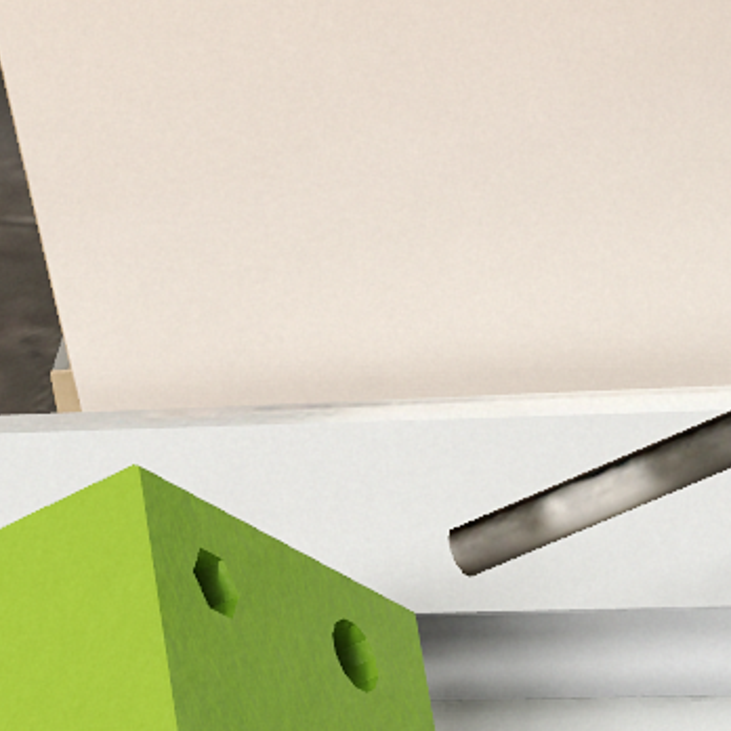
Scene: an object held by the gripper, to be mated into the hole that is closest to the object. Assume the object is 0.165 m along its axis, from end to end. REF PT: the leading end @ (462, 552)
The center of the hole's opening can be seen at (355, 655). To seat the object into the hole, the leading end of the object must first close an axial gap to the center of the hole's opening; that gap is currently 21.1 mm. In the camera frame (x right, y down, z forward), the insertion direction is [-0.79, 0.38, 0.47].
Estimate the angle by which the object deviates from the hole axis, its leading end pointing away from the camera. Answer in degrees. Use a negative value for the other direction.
-1.4

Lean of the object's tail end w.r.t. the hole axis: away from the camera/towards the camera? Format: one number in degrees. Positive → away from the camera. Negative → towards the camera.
1.4

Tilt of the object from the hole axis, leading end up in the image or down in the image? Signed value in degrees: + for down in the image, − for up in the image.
-1.4

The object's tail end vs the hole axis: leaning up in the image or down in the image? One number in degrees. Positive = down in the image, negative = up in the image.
1.4

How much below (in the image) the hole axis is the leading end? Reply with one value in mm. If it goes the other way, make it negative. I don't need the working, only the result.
-6.5

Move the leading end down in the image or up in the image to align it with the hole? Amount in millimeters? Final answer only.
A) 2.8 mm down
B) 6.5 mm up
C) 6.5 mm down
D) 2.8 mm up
C
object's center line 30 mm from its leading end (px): (659, 469)
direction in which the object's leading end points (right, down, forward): [-0.81, 0.37, 0.45]
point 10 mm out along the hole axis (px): (417, 627)
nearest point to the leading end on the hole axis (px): (486, 596)
